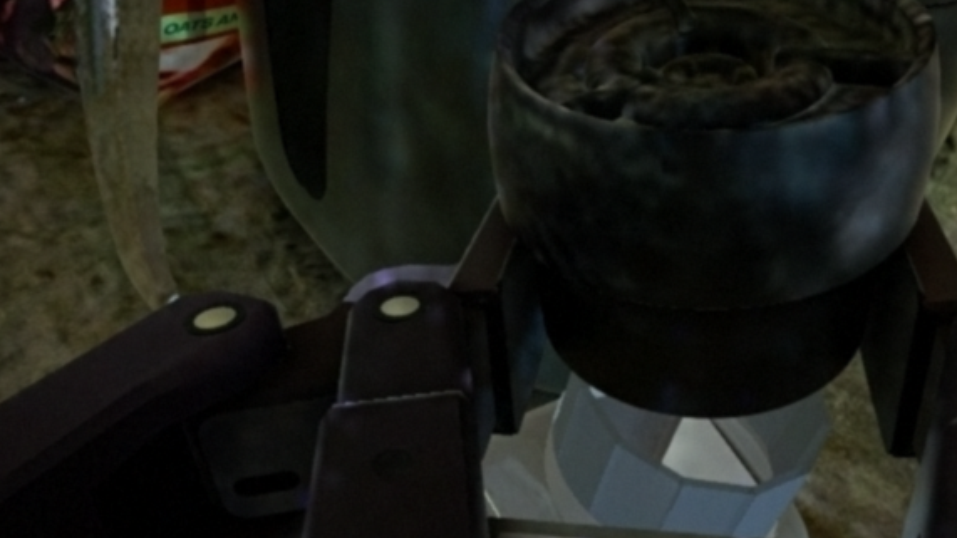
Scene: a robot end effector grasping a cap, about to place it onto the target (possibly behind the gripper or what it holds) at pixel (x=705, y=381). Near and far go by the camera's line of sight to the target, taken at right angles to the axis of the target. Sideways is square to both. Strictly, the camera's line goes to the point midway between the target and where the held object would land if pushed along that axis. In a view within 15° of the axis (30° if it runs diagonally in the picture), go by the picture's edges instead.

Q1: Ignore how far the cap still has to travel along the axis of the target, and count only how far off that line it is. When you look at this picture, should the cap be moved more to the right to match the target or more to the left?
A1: right
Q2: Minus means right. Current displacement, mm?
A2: 5.9 mm
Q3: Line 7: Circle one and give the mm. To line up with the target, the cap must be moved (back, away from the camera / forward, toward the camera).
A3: Forward, toward the camera, 0.9 mm
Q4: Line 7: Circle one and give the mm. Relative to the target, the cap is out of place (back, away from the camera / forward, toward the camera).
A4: Back, away from the camera, 0.9 mm
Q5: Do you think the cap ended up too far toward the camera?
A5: No
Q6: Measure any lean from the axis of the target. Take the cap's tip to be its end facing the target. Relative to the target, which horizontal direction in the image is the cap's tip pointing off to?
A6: Right
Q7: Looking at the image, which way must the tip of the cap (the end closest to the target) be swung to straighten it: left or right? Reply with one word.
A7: left
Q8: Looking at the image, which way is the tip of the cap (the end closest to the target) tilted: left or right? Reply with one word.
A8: right
